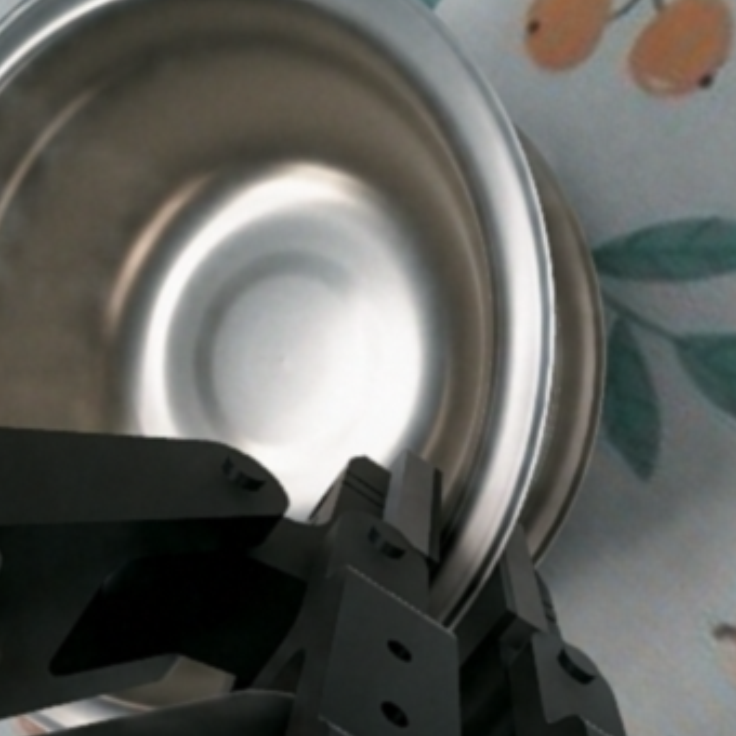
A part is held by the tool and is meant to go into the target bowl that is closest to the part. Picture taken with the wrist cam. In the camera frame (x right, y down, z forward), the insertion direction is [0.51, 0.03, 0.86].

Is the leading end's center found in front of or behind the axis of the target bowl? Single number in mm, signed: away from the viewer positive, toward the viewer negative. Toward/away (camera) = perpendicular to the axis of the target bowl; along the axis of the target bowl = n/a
-6.3
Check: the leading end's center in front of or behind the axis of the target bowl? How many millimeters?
6.3 mm in front
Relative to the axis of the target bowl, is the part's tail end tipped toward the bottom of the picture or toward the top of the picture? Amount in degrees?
0.8 deg up
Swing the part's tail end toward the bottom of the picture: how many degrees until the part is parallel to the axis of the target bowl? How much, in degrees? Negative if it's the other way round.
+0.8
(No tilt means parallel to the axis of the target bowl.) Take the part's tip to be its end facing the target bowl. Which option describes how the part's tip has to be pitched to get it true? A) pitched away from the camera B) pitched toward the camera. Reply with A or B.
B
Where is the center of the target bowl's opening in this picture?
(308, 364)
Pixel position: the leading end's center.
(287, 360)
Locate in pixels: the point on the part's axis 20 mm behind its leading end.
(232, 352)
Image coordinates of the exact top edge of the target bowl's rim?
(336, 91)
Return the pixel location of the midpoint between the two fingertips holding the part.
(423, 549)
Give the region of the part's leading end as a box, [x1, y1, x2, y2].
[145, 185, 453, 538]
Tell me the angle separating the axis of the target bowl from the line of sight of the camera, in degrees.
35.0
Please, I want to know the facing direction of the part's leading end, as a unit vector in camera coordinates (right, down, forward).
[0.42, 0.04, 0.91]
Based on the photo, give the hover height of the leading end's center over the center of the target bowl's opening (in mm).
16.1
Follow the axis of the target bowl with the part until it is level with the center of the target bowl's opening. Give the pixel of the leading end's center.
(332, 365)
